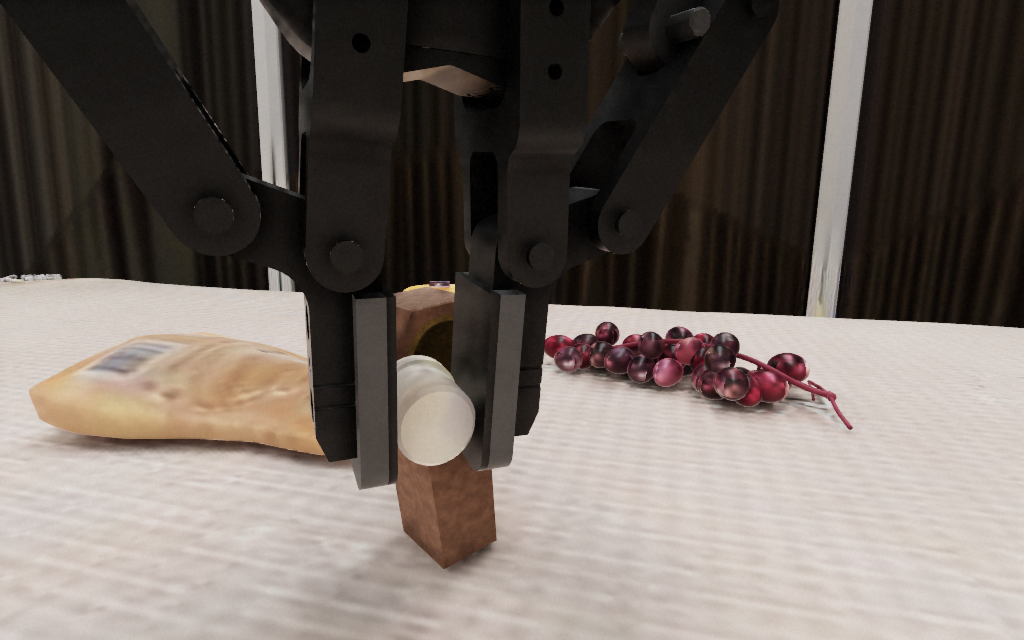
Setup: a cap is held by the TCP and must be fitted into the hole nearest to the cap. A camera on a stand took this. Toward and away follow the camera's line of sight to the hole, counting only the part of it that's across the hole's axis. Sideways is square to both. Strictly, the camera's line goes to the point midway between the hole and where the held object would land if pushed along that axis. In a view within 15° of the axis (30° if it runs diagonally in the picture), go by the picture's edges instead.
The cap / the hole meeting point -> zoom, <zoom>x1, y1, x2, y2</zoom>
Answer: <zoom>140, 180, 500, 540</zoom>
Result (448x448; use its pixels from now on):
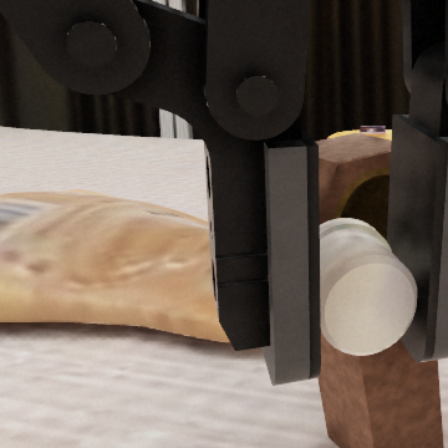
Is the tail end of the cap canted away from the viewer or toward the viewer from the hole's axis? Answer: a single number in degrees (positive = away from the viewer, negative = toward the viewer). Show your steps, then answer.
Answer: Leading end at (341, 265)
10 mm back along its center line: (356, 287)
If it were straight, that would be at (370, 280)
The difference has a component of 8.9 px toward the viewer
At about 4.98 px/mm, that's 8.9 / 4.98 = 1.8 mm
Its tail end leans asin(1.8 / 10) = 10° that way, so its leading end points away from the viewer
Answer: -10
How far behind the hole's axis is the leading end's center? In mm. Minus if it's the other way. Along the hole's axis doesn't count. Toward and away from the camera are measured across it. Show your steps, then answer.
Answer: Leading end at (341, 265), hole at (384, 226)
Gap along the axis ≈ 16.5 mm
Pushed straight in, it lands at (301, 244)
Its miss has a component of 67.8 px toward the viewer
Scale that way ≈ 4.2 px/mm
Offset = 67.8 / 4.2 = 16.1 mm
Answer: -16.1
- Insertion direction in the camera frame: [-0.61, -0.15, 0.78]
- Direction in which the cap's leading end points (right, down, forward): [-0.39, -0.25, 0.89]
